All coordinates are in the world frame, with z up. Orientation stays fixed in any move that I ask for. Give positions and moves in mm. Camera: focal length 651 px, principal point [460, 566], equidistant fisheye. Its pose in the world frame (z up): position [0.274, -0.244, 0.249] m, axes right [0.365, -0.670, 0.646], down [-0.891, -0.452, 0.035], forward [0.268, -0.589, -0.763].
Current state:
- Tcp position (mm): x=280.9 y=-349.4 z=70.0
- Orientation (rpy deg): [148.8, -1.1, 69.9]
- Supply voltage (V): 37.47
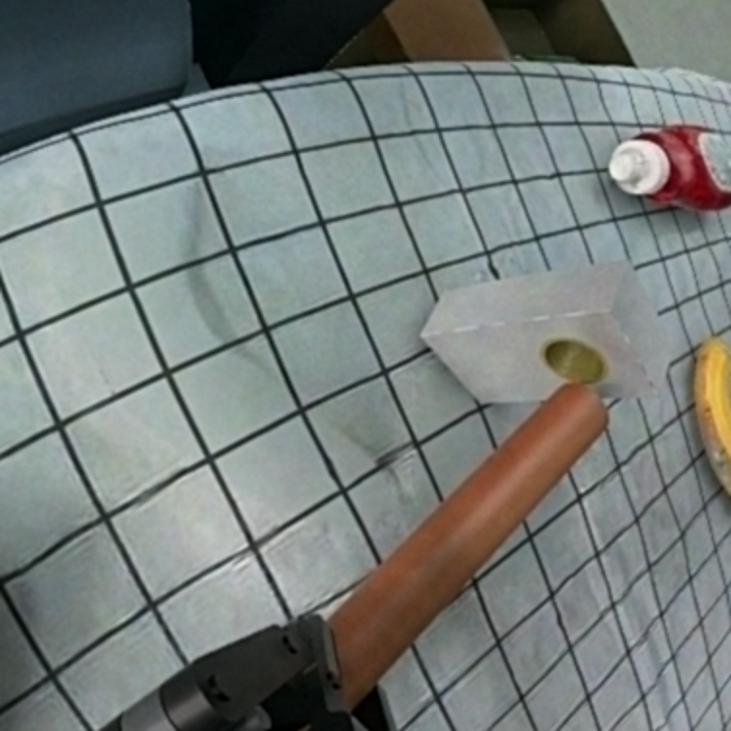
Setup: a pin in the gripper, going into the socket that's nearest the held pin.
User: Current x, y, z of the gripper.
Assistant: x=280.9 y=-349.4 z=70.0

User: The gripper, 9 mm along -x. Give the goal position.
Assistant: x=271.9 y=-349.4 z=70.0

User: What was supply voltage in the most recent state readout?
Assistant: 37.47 V
